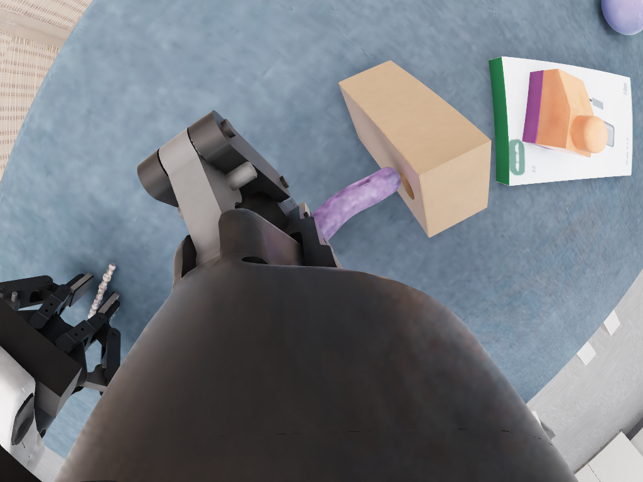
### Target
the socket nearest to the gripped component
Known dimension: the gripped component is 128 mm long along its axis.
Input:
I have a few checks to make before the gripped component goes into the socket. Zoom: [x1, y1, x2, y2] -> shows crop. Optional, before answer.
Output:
[290, 120, 440, 270]
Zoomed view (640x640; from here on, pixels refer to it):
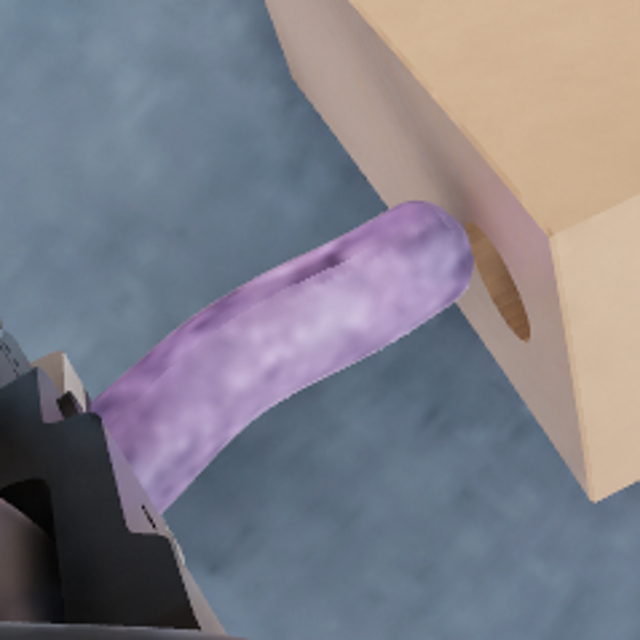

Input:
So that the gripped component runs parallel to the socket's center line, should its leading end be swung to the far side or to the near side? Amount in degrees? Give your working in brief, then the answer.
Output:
If it were straight, the gripped component would be seen about 78° from end-on
It's seen about 67° from end-on
Its rear end leans 78 - 67 = 11° to the near side, so its leading end points to the far side
So: 11 deg to the near side

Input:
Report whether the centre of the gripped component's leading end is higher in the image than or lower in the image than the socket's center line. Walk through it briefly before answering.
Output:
Leading end at (461, 235), socket at (497, 281)
Gap along the axis ≈ 1.5 mm
Pushed straight in, it lands at (471, 230)
Its miss has a component of 57.7 px toward the top of the picture
Scale that way ≈ 7.67 px/mm
Offset = 57.7 / 7.67 = 7.5 mm
So: higher

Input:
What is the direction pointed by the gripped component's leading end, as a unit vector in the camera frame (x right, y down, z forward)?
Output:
[0.86, -0.51, 0.09]

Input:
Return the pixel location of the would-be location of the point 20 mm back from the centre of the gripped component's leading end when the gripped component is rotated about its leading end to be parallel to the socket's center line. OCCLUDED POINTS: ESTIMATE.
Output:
(325, 301)
